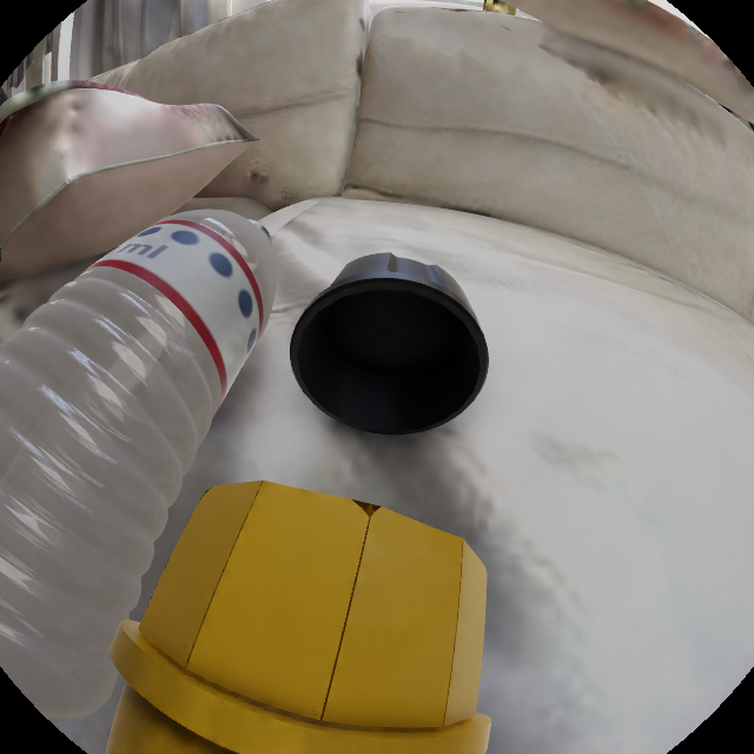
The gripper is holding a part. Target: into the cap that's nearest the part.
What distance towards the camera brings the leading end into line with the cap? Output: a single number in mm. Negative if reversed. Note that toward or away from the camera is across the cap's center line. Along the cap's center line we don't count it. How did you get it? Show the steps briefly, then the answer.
Leading end at [335, 561], cap at [387, 373]
Gap along the axis ≈ 49.0 mm
Pushed straight in, it lands at [369, 363]
Its miss has a component of 7.3 px nearer to the camera
Scale that way ≈ 3.01 px/mm
Offset = 7.3 / 3.01 = 2.4 mm
So: -2.4

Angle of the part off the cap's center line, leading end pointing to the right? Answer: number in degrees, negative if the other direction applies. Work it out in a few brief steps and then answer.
Leading end at [335, 561]
20 mm back along its center line: [303, 680]
If it were straight, that would be at [316, 682]
The difference has a component of 13.1 px to the left
At about 7.27 px/mm, that's 13.1 / 7.27 = 1.8 mm
Its rear end leans asin(1.8 / 20) = 5° that way, so its leading end points to the right
So: +5

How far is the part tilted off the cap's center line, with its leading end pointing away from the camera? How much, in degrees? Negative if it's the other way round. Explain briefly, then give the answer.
If it were straight, the part would be seen about 75° from end-on
It's seen about 73° from end-on
Its rear end leans 75 - 73 = 2° nearer to the camera, so its leading end points further from the camera
So: +2

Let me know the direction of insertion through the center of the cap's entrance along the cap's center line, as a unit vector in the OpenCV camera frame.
[0.09, -0.66, 0.74]

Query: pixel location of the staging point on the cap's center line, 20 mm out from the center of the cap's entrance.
[380, 434]

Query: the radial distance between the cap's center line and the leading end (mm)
5.4 mm
